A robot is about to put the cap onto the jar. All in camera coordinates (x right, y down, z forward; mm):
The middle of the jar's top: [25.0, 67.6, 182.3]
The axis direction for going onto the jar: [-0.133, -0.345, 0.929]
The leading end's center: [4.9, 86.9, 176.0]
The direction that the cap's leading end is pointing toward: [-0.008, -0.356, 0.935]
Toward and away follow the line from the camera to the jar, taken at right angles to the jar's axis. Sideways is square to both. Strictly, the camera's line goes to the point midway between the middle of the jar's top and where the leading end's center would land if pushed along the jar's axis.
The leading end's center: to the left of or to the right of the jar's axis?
left
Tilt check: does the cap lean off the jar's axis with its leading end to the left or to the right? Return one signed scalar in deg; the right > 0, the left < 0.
+7
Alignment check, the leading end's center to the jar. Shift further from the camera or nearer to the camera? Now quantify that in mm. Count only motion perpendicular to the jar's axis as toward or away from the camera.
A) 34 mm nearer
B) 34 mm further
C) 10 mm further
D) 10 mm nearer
D
